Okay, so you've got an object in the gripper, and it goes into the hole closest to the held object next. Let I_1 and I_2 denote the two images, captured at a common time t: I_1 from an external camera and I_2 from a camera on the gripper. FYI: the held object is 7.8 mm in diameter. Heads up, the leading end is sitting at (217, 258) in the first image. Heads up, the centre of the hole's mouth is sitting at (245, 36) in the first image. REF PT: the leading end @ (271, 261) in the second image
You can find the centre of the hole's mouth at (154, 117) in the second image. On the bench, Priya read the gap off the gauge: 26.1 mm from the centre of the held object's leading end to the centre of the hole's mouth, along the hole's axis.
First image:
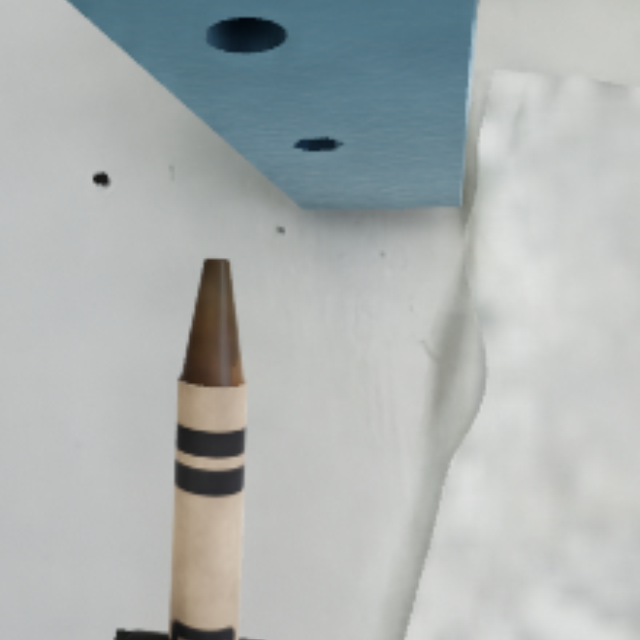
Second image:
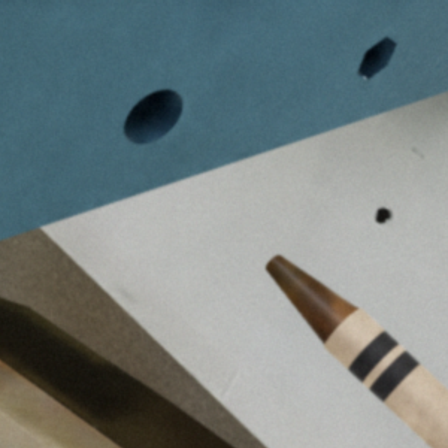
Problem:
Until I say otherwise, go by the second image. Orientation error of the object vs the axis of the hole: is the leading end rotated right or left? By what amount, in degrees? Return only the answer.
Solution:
4° left

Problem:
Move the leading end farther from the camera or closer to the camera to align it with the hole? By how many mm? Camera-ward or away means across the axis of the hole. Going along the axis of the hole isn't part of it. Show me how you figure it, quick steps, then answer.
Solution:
The second image: leading end at (271, 261), hole at (154, 117)
The first image: leading end at (217, 258), hole at (245, 36)
Let g be the gap along the axis, d the offset away from the second image's camera, and s the offset to the right in the second image
s ≈ -1.5 mm
In the second image it looks 22.9 mm out along the axis: 0.84 g + 0.54 d = 22.9
In the first image it looks -2.2 mm across the axis (right is positive): -0.56 d + 0.83 s = -2.2
Solving: g = 26.2 mm, d = 1.7 mm
So: 1.7 mm closer

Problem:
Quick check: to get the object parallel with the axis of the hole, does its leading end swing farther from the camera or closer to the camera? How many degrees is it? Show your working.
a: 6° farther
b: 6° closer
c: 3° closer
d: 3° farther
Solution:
If it were straight, the object would be seen about 68° from end-on
It's seen about 74° from end-on
Its rear end leans 74 - 68 = 6° farther from the camera, so its leading end points closer to the camera
So: a
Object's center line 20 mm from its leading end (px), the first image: (210, 436)
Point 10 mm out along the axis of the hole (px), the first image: (242, 119)
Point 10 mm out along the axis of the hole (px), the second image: (200, 168)
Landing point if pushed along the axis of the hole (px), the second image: (150, 129)
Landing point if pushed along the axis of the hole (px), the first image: (226, 38)
